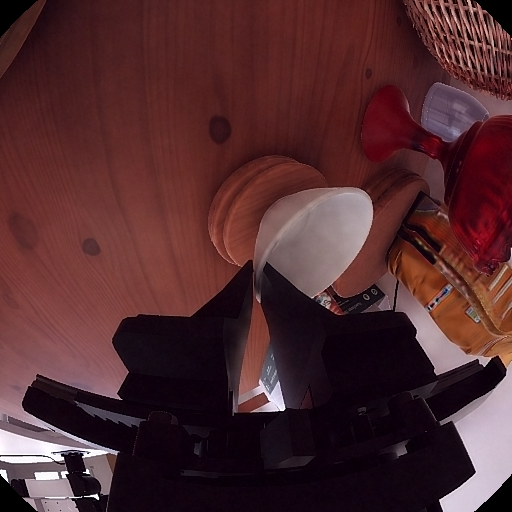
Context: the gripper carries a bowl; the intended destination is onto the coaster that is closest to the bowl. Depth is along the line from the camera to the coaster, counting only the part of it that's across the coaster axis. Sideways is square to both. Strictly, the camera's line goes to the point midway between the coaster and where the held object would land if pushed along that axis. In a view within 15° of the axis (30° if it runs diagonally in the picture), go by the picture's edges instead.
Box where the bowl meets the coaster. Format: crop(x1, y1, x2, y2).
crop(110, 70, 360, 320)
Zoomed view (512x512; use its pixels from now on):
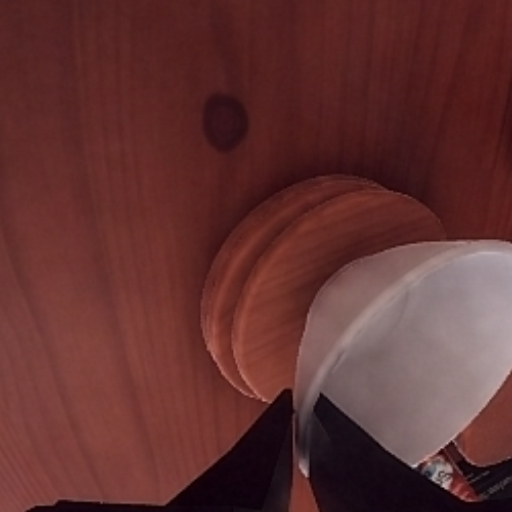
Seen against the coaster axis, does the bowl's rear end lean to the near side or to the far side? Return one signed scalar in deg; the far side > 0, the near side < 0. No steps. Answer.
1
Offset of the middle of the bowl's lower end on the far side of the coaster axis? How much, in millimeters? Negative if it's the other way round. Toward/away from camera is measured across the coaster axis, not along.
-7
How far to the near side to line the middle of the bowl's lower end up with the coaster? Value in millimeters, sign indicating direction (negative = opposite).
-7
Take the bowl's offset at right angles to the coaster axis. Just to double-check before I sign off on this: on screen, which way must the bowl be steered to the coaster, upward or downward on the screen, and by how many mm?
Downward, 2 mm
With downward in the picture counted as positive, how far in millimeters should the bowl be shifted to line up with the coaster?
+2 mm
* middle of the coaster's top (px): [357, 315]
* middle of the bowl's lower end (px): [359, 308]
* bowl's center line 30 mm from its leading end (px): [417, 365]
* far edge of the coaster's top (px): [405, 362]
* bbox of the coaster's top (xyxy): [239, 196, 452, 412]
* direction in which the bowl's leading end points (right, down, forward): [-0.49, -0.63, 0.61]
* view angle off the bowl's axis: 51°
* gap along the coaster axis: 4 mm
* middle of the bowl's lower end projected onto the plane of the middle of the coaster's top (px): [351, 302]
